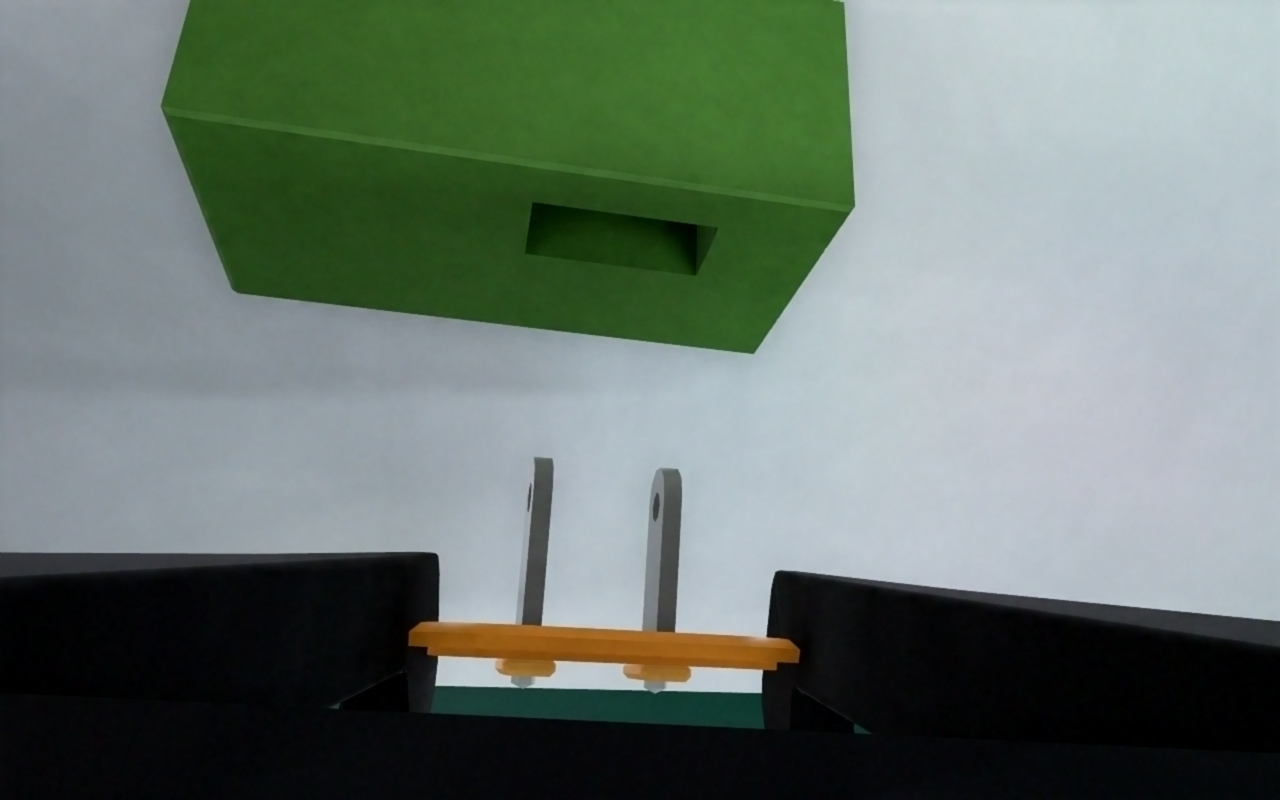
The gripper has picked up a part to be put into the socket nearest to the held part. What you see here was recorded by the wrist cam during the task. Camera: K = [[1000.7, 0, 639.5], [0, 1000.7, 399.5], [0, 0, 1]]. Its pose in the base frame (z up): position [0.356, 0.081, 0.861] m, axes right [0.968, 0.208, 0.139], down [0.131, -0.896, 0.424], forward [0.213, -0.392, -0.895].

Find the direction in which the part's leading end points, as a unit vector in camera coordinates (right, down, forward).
[0.04, -0.97, 0.25]
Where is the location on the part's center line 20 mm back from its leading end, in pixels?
[595, 679]
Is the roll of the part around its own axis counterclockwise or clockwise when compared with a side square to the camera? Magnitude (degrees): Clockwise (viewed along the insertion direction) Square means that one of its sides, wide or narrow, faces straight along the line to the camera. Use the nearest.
Clockwise, 10°
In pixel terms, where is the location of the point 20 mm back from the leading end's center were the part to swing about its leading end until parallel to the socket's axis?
[593, 677]
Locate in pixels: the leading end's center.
[605, 464]
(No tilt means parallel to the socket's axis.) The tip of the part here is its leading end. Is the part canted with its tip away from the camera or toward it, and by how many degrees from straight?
Tip toward the camera, 8°
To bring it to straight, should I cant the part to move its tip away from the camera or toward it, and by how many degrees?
Tip away from the camera, 8°
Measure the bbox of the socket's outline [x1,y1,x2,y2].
[524, 201, 719, 275]
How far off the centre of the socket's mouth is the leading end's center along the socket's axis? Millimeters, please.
18.7 mm
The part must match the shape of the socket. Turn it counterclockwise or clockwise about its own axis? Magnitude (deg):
Counterclockwise, 2°
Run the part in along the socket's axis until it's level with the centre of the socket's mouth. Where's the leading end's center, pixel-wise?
[614, 293]
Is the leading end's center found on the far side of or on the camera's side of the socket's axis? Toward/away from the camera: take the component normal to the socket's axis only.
Far side
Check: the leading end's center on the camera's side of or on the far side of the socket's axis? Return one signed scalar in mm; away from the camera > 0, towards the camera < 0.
10.3
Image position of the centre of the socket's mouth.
[619, 241]
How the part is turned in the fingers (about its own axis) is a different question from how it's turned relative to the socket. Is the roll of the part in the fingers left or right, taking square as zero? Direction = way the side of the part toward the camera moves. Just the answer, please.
Right
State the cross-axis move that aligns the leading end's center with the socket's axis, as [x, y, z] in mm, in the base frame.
[-1.9, 7.4, 6.9]
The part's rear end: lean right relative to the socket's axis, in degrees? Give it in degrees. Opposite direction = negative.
0
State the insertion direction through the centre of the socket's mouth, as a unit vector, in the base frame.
[0.00, 0.68, -0.73]
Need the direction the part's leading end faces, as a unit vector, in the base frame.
[-0.04, 0.77, -0.63]
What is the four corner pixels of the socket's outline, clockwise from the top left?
[532, 201], [719, 227], [696, 275], [524, 253]
